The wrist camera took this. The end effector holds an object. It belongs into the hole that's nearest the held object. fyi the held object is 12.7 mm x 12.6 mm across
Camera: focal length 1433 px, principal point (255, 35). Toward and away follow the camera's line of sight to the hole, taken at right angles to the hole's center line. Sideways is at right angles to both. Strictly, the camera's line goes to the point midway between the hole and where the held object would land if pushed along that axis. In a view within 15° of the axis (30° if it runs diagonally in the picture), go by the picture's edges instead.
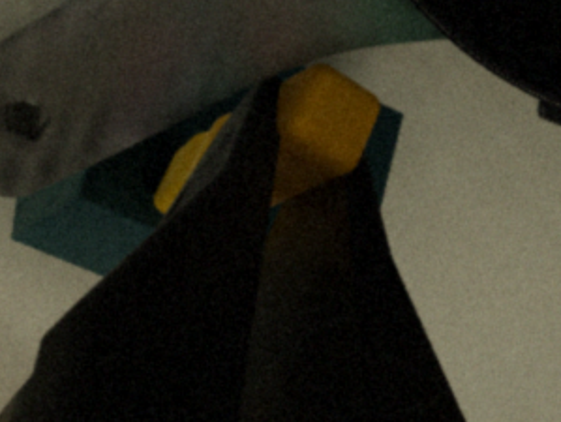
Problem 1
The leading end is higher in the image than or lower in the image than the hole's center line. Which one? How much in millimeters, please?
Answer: lower, 4 mm

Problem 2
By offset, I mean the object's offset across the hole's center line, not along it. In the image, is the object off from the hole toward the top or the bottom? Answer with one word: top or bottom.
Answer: bottom

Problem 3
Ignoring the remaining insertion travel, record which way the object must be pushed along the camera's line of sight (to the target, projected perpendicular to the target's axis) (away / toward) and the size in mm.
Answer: Away, 4 mm

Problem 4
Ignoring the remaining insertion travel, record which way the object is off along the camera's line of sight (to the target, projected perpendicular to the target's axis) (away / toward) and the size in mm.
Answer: Toward, 4 mm

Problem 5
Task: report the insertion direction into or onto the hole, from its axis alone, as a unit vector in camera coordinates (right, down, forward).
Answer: [-0.43, 0.31, 0.85]

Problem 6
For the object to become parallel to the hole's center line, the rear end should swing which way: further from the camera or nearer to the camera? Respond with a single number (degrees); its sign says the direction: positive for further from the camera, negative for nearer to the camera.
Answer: 0

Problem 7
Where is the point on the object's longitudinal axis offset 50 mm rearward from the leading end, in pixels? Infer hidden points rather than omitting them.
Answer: (329, 117)

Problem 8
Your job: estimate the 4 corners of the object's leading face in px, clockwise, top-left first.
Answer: (174, 149), (226, 181), (199, 239), (146, 207)

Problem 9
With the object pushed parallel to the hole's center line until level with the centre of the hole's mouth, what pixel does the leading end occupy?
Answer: (182, 196)

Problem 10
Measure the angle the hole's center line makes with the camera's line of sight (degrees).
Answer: 27°

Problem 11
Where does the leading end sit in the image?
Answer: (187, 194)

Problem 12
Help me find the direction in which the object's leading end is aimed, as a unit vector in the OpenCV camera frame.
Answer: [-0.43, 0.30, 0.85]

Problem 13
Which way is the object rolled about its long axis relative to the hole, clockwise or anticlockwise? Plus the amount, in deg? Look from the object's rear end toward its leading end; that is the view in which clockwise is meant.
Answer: clockwise, 8°

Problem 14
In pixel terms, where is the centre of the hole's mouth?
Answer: (186, 163)

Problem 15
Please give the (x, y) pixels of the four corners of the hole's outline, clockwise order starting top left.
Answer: (162, 111), (233, 143), (211, 216), (138, 185)

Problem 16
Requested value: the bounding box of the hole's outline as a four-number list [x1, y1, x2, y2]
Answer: [138, 111, 233, 216]

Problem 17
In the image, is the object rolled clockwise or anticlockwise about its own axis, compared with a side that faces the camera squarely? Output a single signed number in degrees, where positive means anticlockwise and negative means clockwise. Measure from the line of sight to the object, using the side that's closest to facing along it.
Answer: 33

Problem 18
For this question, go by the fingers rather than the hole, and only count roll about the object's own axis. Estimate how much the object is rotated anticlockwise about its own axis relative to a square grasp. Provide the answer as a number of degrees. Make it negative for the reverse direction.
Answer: -2
